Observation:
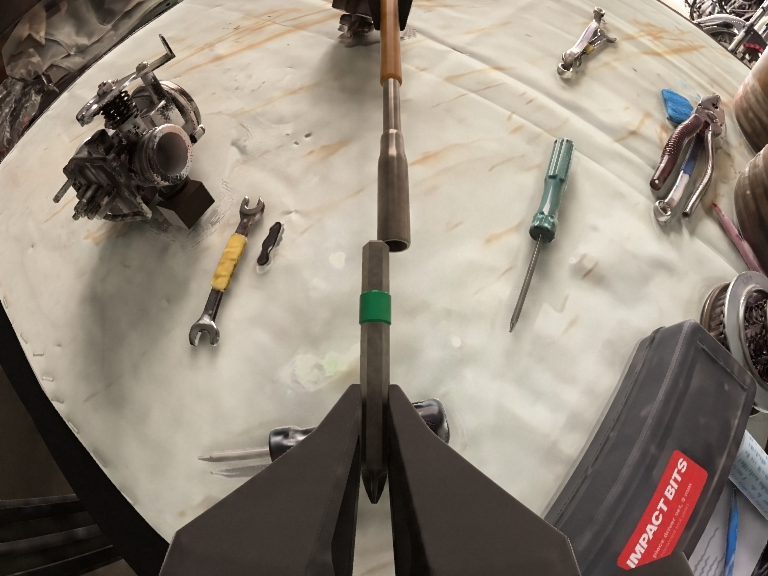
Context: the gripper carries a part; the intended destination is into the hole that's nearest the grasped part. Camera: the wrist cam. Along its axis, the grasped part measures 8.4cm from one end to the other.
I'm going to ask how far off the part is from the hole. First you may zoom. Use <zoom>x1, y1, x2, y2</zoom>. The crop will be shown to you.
<zoom>280, 180, 450, 350</zoom>
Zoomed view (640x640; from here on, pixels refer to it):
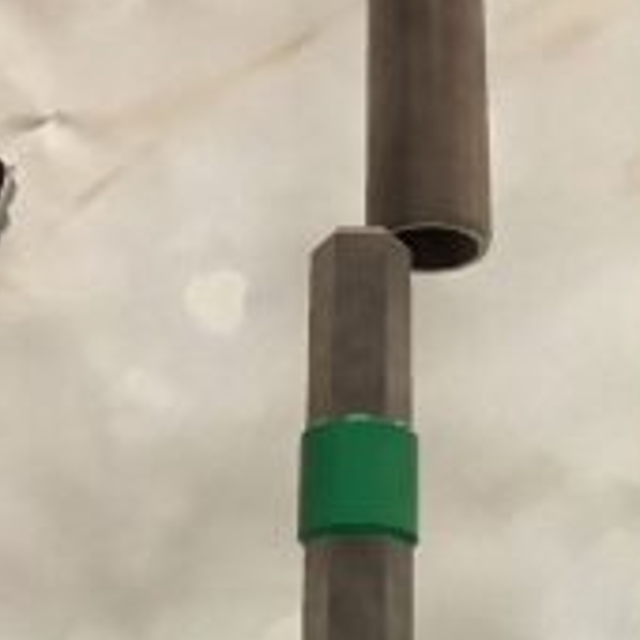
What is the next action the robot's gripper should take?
Tilt the part's rear end 2.2 deg away from the camera, pivoting on its leading end. Move the part 6.4 mm right and 7.2 mm away from the camera. Then push it straight in.
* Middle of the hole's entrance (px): (429, 249)
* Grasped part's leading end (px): (361, 245)
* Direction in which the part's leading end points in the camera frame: [0.00, -0.93, 0.37]
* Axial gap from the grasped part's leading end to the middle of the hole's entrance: 3.0 mm
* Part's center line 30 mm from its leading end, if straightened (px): (359, 567)
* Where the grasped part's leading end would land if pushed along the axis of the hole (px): (361, 215)
